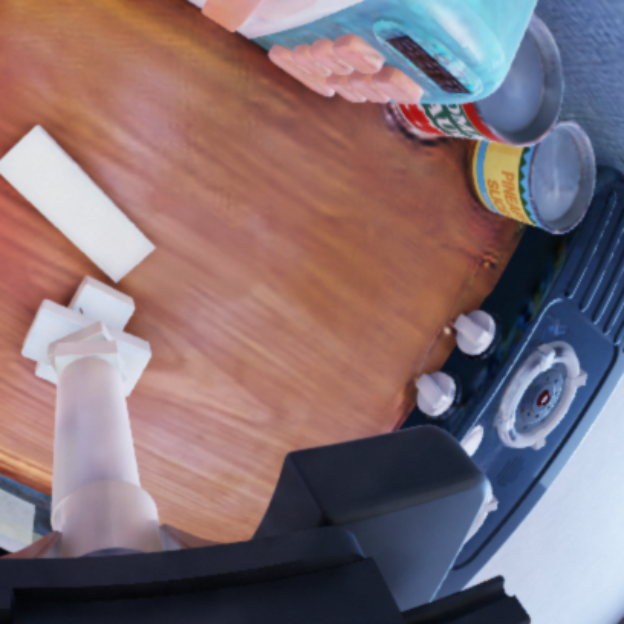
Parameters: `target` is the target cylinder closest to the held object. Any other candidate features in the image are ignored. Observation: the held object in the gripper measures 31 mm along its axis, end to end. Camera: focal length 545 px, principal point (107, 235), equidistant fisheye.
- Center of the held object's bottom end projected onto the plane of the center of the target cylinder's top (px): (109, 511)
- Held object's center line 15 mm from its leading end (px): (111, 546)
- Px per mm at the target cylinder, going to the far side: 2.1
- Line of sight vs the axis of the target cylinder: 45°
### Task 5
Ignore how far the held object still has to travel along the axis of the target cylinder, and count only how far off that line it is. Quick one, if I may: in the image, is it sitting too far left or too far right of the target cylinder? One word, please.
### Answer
right
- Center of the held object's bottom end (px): (109, 514)
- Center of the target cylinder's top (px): (98, 523)
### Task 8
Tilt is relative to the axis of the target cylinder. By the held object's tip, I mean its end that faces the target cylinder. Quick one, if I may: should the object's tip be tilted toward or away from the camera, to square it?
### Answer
Toward
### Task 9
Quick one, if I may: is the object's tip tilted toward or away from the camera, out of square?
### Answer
Away
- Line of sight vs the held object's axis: 40°
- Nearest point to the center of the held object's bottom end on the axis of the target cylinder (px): (98, 527)
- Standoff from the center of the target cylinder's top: 1.9 mm
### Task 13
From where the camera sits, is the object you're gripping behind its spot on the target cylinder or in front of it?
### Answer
In front
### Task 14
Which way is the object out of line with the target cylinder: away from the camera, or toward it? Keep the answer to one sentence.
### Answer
It is out of line toward the camera.
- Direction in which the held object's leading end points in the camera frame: [-0.03, -0.18, 0.98]
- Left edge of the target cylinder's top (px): (51, 525)
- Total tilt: 4°
